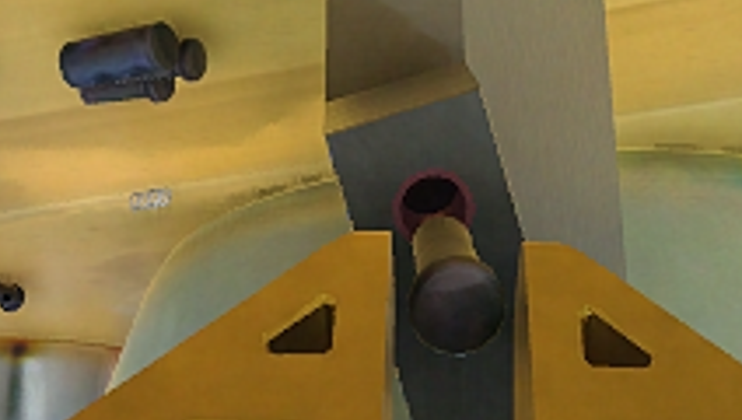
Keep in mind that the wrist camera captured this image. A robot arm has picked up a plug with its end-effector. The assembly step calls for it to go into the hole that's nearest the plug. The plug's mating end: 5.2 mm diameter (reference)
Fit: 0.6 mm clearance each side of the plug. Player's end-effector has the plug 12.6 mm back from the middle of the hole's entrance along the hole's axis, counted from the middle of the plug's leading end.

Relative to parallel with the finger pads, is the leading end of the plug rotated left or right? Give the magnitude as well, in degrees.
4° left
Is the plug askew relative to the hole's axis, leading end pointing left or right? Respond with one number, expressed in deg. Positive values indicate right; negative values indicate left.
0
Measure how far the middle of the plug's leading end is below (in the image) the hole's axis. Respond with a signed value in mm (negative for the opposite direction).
0
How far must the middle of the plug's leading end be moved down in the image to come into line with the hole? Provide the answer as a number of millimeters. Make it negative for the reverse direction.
0
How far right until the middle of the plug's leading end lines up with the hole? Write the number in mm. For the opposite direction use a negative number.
0
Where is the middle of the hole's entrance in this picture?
(433, 209)
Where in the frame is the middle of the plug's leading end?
(441, 243)
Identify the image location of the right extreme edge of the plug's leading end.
(471, 242)
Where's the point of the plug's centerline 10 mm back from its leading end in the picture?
(450, 280)
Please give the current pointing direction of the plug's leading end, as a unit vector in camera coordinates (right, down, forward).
[-0.06, -0.09, 0.99]
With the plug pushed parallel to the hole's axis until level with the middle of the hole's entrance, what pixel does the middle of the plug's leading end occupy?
(431, 207)
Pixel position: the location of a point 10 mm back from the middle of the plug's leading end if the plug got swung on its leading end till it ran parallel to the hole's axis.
(450, 278)
